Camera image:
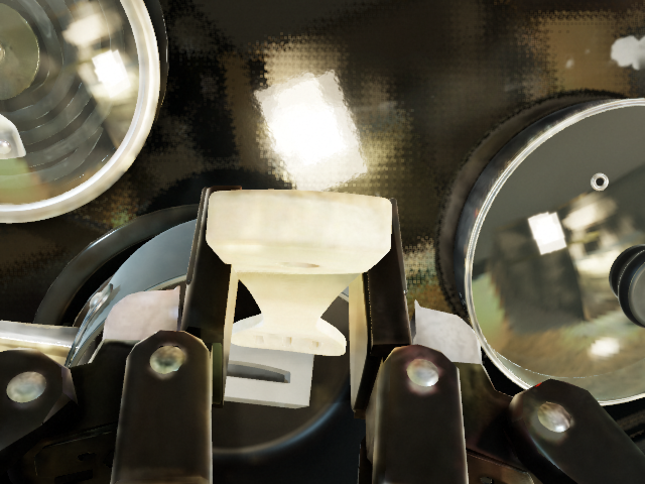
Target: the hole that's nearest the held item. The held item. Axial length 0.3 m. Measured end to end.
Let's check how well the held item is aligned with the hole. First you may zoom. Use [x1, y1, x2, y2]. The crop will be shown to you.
[130, 124, 490, 484]
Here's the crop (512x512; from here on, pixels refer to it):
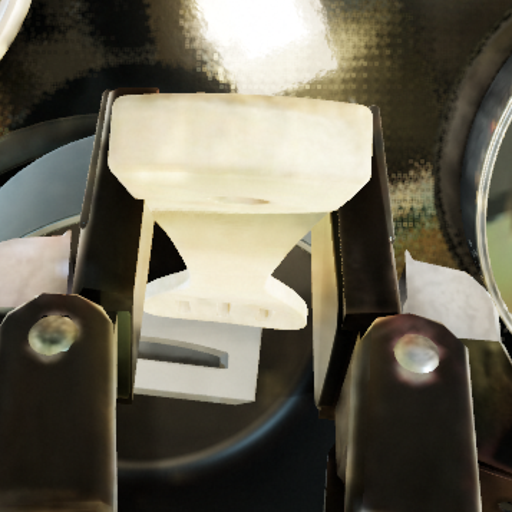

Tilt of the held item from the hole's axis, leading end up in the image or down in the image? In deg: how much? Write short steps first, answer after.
Leading end at [222, 315]
50 mm back along its center line: [223, 305]
If it were straight, that would be at [245, 298]
The difference has a component of 7.4 px down in the image
At about 2.94 px/mm, that's 7.4 / 2.94 = 2.5 mm
Its back end leans asin(2.5 / 50) = 3° that way, so its leading end points up in the image
Answer: up, 3 degrees

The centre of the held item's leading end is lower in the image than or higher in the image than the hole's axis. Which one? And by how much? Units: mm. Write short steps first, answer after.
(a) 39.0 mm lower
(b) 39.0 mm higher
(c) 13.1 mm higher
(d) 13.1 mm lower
Leading end at [222, 315], hole at [159, 349]
Gap along the axis ≈ 3.2 mm
Pushed straight in, it lands at [220, 316]
Its miss has a component of 34.1 px up in the image
Scale that way ≈ 2.6 px/mm
Offset = 34.1 / 2.6 = 13.1 mm
Answer: c

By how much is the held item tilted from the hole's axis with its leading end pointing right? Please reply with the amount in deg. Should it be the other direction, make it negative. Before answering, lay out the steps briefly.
Leading end at [222, 315]
50 mm back along its center line: [223, 305]
If it were straight, that would be at [245, 298]
The difference has a component of 21.8 px left
At about 2.9 px/mm, that's 21.8 / 2.9 = 7.5 mm
Its back end leans asin(7.5 / 50) = 9° that way, so its leading end points right
Answer: 9

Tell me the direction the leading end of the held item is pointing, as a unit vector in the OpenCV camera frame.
[-0.06, 0.21, 0.98]

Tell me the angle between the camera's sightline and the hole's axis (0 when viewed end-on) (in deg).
7 degrees
